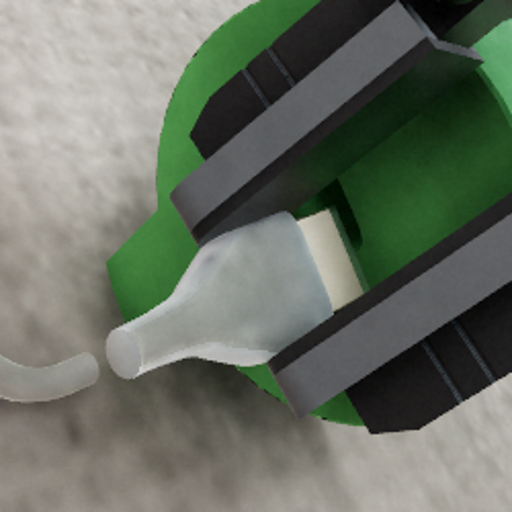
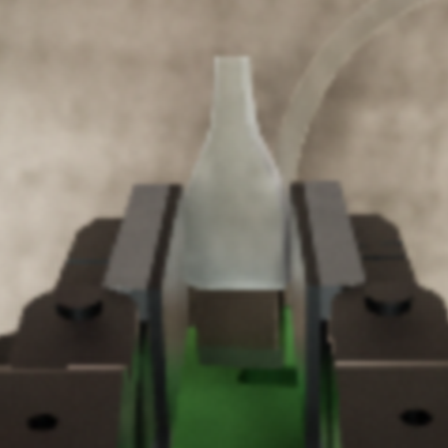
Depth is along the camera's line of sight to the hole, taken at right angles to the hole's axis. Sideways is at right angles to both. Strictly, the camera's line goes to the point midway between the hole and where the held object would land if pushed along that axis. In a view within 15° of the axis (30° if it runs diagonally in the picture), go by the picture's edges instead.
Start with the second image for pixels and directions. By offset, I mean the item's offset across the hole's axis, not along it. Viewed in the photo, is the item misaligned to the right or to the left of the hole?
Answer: Left

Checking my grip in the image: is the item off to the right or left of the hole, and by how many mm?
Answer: Left, 7.3 mm

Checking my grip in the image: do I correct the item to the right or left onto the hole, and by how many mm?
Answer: Right, 7.3 mm

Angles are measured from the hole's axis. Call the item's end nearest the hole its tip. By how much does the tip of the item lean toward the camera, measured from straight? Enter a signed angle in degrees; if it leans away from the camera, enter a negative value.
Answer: 2°

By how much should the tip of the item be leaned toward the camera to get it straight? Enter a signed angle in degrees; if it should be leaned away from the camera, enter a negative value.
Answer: -2°

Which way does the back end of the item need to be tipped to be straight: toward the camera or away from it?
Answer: The back end needs to be tipped toward the camera.
